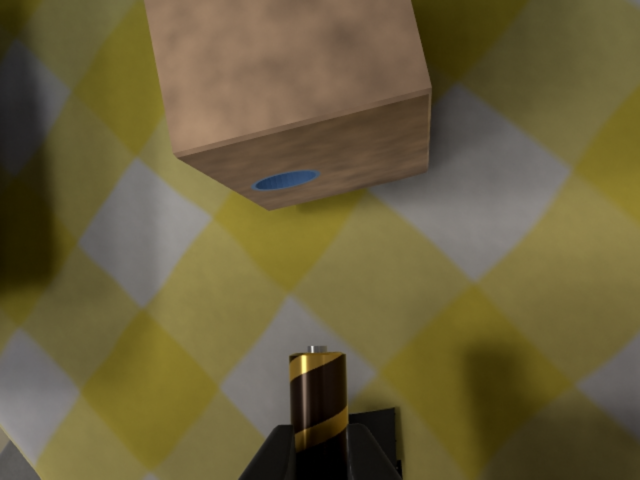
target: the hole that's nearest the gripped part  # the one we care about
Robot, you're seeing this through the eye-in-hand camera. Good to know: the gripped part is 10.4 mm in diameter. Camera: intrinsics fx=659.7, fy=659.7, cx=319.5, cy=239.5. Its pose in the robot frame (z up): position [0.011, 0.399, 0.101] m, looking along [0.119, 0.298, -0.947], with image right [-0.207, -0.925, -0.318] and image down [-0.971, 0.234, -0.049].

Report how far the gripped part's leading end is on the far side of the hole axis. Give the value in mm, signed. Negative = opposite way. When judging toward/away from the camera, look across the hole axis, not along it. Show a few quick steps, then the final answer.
Leading end at [317, 345], hole at [285, 180]
Gap along the axis ≈ 31.6 mm
Pushed straight in, it lands at [282, 179]
Its miss has a component of 2.1 px to the near side
Scale that way ≈ 1.16 px/mm
Offset = 2.1 / 1.16 = 1.8 mm
=> -1.8

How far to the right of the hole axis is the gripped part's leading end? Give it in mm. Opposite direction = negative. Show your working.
Leading end at [317, 345], hole at [285, 180]
Gap along the axis ≈ 31.6 mm
Pushed straight in, it lands at [282, 179]
Its miss has a component of 2.9 px left
Scale that way ≈ 5.28 px/mm
Offset = 2.9 / 5.28 = 0.5 mm
=> -0.5

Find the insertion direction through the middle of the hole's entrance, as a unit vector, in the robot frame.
[1.00, 0.00, 0.00]

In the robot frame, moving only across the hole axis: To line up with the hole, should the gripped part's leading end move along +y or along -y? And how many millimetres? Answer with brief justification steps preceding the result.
Move right ≈ 0.6 mm, along [0.00, -0.94, -0.33]
Move to the far side ≈ 1.8 mm, along [0.00, 0.33, -0.94]
y: 0.6 × -0.94 + 1.8 × 0.33 = 0.0 mm
=> 0.0 mm

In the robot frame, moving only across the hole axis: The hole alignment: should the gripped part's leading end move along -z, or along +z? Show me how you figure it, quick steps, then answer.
Move right ≈ 0.6 mm, along [0.00, -0.94, -0.33]
Move to the far side ≈ 1.8 mm, along [0.00, 0.33, -0.94]
z: 0.6 × -0.33 + 1.8 × -0.94 = -1.9 mm
=> -z

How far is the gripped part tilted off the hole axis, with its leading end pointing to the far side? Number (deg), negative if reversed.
2

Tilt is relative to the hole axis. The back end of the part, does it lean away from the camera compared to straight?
No

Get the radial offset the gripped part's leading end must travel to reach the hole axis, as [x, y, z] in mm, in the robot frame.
[0.0, 0.1, -1.9]

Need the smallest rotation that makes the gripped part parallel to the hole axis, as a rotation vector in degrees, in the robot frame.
[0, -5, 9]

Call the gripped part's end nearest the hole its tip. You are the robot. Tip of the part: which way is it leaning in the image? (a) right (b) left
a

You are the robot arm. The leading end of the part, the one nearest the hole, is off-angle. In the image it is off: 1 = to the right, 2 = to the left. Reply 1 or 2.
1
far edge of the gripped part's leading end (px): [317, 345]
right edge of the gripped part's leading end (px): [344, 345]
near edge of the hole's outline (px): [284, 173]
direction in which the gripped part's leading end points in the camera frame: [-0.03, -0.99, 0.16]
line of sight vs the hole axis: 78°
